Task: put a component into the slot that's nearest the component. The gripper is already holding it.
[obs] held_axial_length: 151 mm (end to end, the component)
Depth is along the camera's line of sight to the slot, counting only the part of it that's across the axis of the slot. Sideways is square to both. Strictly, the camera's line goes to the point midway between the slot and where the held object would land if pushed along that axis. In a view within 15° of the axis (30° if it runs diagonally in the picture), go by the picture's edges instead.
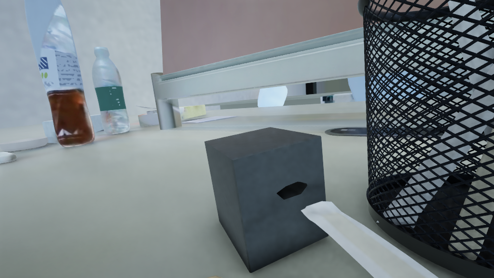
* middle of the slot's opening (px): [292, 190]
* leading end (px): [315, 206]
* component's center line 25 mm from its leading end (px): [386, 264]
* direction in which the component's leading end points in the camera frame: [-0.26, -0.16, 0.95]
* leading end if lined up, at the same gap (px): [319, 206]
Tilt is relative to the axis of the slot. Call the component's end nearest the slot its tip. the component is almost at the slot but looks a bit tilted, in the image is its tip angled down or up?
its tip is angled up.
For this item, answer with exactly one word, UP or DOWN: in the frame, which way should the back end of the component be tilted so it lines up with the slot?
UP
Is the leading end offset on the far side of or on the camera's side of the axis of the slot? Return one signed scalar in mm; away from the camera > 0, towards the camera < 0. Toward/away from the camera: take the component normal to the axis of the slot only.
-2
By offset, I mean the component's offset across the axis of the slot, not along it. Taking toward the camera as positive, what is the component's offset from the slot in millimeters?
2 mm
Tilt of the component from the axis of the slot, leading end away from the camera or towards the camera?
away
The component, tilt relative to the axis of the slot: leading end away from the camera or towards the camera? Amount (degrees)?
away, 6.4°
